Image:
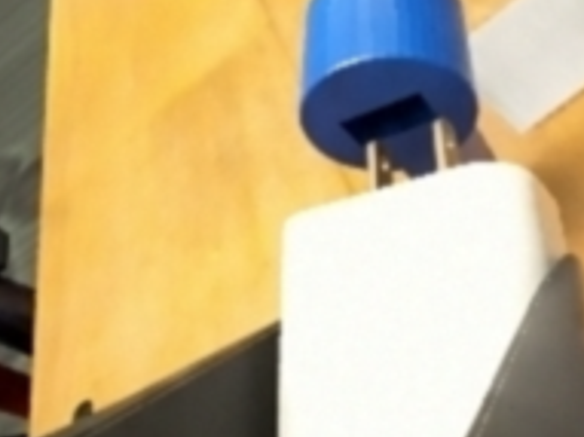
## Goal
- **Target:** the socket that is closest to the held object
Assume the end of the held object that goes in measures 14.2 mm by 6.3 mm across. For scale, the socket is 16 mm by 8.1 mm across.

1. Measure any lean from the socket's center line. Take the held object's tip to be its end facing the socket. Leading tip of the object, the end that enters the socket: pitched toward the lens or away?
Toward the lens
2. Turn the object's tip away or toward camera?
away
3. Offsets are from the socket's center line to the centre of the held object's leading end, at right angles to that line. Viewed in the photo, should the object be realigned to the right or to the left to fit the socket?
Left
